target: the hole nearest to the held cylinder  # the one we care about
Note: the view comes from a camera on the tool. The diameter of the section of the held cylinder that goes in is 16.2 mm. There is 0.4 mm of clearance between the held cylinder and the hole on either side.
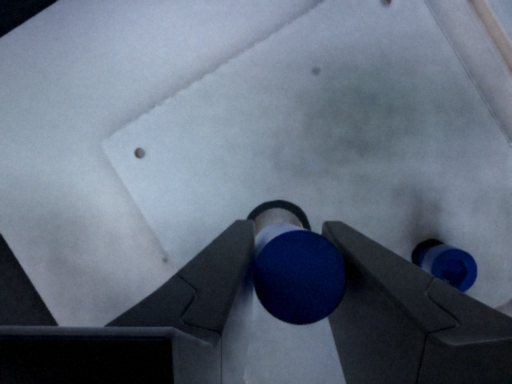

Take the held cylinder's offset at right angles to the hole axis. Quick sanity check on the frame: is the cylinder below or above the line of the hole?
Below

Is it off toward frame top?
No

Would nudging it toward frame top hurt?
No

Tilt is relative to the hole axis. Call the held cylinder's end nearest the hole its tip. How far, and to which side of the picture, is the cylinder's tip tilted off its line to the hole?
2° to the left

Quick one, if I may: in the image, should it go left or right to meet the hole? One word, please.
left

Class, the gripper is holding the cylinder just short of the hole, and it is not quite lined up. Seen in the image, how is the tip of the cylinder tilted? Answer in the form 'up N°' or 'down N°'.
down 5°
